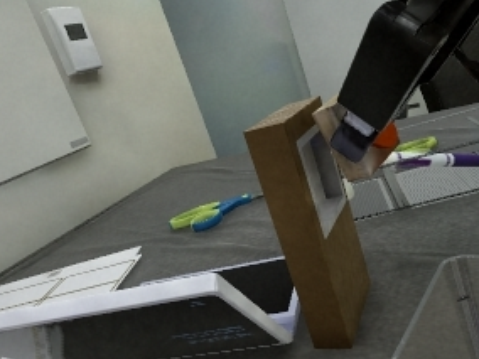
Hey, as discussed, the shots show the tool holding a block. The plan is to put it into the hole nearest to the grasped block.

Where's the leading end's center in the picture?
(347, 133)

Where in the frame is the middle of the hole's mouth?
(324, 174)

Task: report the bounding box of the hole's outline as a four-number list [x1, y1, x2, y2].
[301, 125, 343, 228]

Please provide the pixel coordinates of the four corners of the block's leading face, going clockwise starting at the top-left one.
(310, 114), (346, 86), (378, 149), (348, 183)

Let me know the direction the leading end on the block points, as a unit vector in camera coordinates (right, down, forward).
[-0.66, 0.19, 0.72]

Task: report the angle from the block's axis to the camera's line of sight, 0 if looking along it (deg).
54

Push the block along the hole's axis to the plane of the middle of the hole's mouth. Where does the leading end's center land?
(321, 138)

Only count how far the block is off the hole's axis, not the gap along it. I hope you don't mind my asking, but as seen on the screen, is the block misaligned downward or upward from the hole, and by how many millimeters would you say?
Upward, 24 mm

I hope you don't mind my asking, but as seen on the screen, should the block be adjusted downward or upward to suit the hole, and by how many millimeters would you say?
Downward, 24 mm

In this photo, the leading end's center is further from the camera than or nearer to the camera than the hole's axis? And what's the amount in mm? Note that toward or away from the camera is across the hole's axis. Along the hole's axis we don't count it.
Can't tell exactly from this view: somewhere between 2 mm further and 17 mm further. I'd look again from closer, or from another side.

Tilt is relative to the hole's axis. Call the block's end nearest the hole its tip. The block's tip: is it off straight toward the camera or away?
Away, by 21°.

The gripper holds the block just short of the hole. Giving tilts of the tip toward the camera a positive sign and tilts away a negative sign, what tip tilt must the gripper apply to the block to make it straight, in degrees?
+21°

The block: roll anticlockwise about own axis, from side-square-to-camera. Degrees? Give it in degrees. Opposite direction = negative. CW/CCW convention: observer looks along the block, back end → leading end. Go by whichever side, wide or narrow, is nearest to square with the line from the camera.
15

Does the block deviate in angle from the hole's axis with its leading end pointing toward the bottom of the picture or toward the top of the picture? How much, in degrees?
5° down
